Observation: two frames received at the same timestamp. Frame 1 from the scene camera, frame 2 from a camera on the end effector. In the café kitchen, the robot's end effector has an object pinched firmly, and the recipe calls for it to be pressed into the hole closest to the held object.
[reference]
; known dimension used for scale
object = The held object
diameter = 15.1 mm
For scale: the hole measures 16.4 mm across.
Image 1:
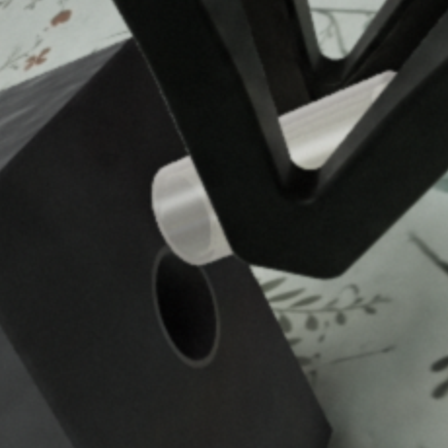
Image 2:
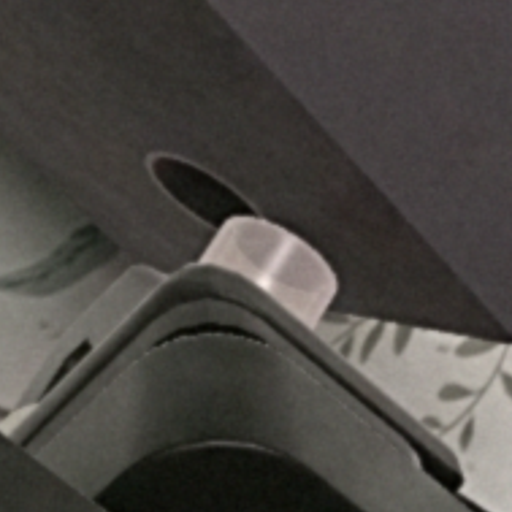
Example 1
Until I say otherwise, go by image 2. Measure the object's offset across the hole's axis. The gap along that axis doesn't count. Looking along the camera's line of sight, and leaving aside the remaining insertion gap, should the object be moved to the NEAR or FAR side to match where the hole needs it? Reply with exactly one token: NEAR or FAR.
FAR
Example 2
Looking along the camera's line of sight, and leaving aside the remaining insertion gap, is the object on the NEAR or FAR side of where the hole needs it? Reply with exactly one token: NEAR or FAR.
NEAR
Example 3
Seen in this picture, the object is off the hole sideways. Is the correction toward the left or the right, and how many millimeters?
Toward the left, 10.9 mm
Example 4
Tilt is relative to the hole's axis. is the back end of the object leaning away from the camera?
no
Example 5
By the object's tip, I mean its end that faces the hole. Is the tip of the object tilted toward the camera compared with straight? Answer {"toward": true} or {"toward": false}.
{"toward": false}
